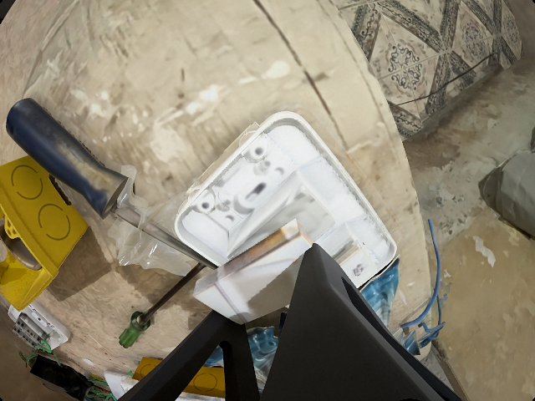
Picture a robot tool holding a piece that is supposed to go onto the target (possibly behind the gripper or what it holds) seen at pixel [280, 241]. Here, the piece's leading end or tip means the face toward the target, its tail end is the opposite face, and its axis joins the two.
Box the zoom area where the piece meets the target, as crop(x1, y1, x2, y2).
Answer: crop(150, 150, 360, 360)
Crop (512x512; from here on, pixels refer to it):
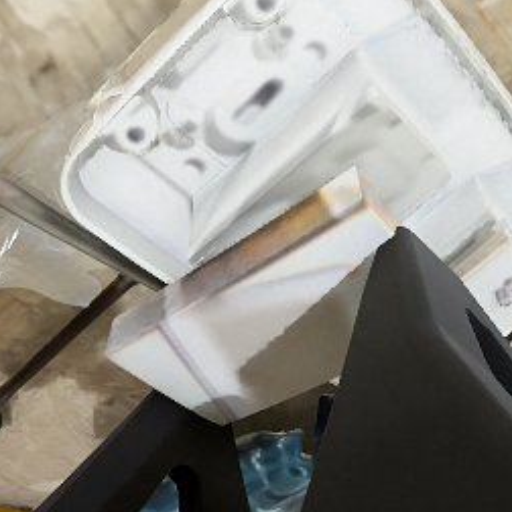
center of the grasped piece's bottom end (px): x=278, y=309
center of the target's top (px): x=318, y=222
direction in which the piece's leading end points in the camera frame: [-0.01, -0.44, 0.90]
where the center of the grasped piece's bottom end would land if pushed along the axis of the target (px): x=268, y=237
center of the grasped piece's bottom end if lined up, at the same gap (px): x=337, y=293
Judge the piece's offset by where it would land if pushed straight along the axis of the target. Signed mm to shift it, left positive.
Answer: -9.1 mm
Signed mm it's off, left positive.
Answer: 9.1 mm
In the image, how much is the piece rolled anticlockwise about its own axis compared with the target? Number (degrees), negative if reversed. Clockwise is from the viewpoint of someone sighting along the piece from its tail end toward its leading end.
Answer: -5.6
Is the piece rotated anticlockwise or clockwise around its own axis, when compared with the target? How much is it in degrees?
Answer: 5.6° clockwise
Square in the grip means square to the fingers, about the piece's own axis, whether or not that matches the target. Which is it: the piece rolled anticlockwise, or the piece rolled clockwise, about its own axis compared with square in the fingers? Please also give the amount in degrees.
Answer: 6.2° clockwise
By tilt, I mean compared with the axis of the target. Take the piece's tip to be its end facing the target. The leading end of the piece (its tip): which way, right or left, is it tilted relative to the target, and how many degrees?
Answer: Right, 5.9°
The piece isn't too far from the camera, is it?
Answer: Yes, it is.
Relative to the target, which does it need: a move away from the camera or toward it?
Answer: toward
